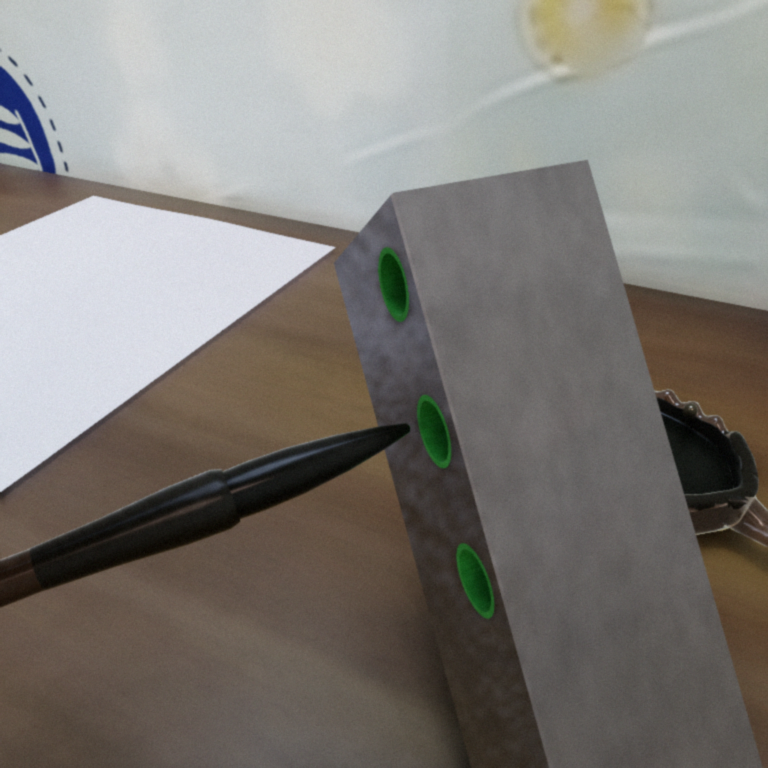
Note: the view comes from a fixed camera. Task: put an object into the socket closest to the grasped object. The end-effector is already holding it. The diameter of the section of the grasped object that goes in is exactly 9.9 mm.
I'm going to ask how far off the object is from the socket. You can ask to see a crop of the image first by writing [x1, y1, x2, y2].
[210, 300, 470, 560]
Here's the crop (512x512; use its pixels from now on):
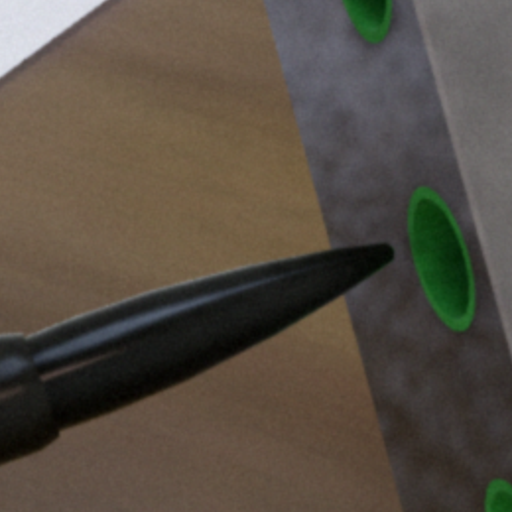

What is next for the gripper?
Swing the object's tail end 5 degrees up in the image and 3 degrees closer to the camera, pivoting on its leading end. Shift the object 2 mm down in the image and 5 mm closer to the camera. Then guide it straight in.

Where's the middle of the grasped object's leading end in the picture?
[394, 249]

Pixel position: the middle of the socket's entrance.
[440, 259]

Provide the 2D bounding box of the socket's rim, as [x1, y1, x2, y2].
[413, 198, 469, 319]

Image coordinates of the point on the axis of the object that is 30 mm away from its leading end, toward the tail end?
[119, 354]

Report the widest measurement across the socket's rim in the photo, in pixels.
125 px

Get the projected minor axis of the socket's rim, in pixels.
45 px

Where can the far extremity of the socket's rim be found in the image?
[419, 264]

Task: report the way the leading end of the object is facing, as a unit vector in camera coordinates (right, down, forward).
[0.90, -0.33, 0.28]

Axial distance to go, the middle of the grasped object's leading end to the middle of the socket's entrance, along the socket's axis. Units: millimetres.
3 mm

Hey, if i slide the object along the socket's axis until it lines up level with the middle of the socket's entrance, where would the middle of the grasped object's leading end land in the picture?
[418, 242]

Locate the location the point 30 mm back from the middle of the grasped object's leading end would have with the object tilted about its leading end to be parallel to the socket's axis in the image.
[113, 329]
